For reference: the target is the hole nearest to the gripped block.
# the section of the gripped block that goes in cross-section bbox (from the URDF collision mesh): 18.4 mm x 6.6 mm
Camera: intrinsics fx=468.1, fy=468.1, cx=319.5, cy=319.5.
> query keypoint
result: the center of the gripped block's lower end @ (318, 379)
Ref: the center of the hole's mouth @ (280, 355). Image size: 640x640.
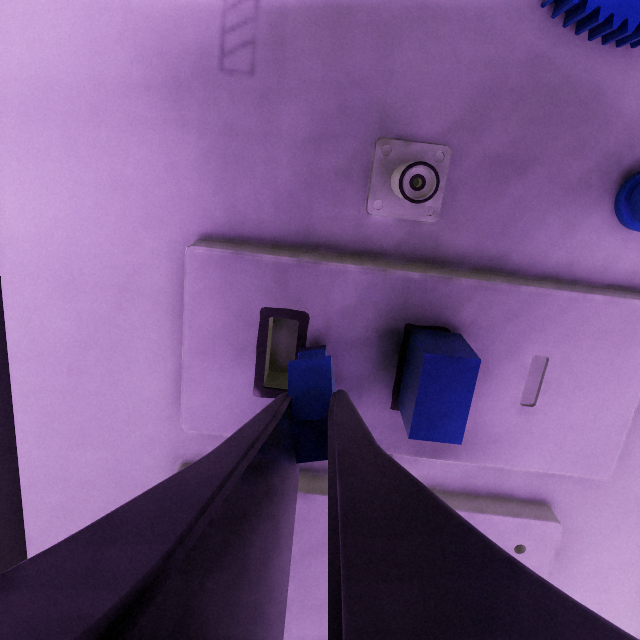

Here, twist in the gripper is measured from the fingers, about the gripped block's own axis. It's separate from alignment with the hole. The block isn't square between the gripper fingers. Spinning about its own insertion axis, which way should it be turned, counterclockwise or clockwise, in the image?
clockwise
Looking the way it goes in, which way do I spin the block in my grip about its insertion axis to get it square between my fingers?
Clockwise
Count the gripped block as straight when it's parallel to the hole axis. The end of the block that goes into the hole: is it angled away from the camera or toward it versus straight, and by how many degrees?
Toward the camera, 2°
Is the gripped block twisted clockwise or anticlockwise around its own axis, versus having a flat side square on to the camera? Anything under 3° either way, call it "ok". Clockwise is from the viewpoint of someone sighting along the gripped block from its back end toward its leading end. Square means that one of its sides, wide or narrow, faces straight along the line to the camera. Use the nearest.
Anticlockwise
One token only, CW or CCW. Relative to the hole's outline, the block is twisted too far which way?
CCW
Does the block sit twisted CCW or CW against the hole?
It sits twisted 16° CCW.
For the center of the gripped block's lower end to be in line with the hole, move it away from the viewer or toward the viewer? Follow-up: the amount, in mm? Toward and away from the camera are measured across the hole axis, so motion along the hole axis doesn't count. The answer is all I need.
4 mm toward
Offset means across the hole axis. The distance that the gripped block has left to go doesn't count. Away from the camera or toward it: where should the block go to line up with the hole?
Toward it
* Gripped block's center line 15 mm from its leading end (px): (316, 411)
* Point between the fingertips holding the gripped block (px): (313, 405)
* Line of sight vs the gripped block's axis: 28°
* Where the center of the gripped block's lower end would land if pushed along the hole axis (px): (318, 376)
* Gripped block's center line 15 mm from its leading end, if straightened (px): (316, 409)
